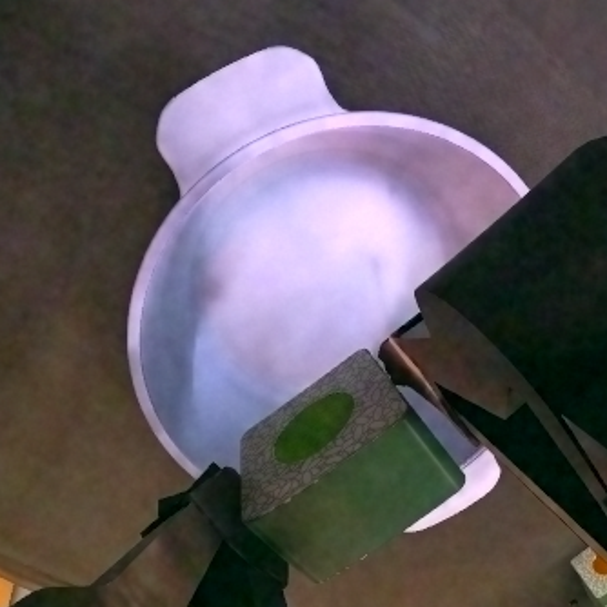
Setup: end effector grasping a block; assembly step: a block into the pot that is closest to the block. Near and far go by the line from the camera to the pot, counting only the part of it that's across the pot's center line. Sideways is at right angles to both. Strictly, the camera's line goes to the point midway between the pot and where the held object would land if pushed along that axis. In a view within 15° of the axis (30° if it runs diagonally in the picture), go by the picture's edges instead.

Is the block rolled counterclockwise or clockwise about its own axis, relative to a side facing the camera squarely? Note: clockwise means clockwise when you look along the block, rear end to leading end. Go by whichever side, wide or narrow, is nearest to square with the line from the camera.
Counterclockwise
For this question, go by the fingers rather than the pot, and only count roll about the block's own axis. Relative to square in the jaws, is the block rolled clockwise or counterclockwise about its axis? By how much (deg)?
3° clockwise
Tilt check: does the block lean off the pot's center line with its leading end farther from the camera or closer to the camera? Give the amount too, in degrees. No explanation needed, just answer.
9° farther
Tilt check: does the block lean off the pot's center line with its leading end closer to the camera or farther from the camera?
Farther
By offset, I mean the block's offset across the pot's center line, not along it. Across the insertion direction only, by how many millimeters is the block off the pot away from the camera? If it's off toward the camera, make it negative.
+6.0 mm
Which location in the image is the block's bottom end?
(327, 421)
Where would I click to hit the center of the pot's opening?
(366, 354)
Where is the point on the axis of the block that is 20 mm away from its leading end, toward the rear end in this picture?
(342, 462)
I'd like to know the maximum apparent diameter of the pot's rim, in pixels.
425
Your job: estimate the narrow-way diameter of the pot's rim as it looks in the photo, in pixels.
373
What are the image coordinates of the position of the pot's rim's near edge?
(284, 142)
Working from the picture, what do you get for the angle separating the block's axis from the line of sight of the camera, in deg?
27
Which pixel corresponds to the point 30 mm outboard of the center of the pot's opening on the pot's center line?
(402, 418)
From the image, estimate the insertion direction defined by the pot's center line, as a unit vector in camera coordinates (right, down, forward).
[-0.17, -0.24, 0.95]
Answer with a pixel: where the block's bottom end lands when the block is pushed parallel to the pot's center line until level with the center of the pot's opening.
(318, 395)
